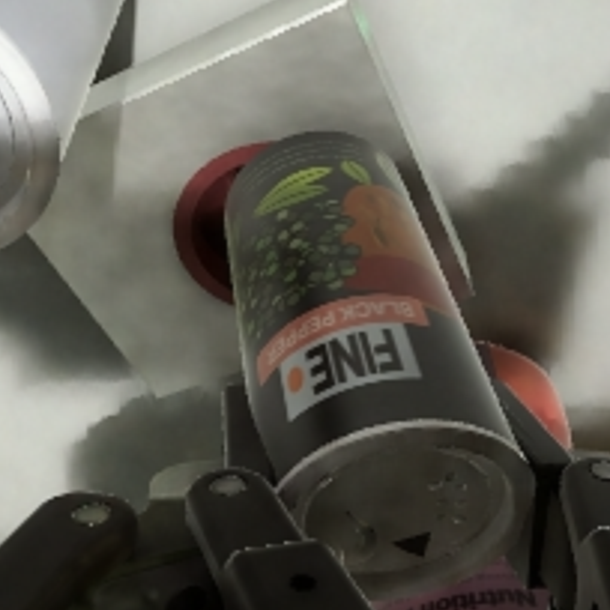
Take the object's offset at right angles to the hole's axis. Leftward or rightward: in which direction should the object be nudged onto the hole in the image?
Leftward

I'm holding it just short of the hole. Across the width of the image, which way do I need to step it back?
To the left.

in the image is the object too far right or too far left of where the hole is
too far right

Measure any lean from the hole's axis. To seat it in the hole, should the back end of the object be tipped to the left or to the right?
left

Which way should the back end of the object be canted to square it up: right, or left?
It should be canted left.

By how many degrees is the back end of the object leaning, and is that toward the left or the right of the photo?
8°, toward the right.

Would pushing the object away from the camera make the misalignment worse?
No
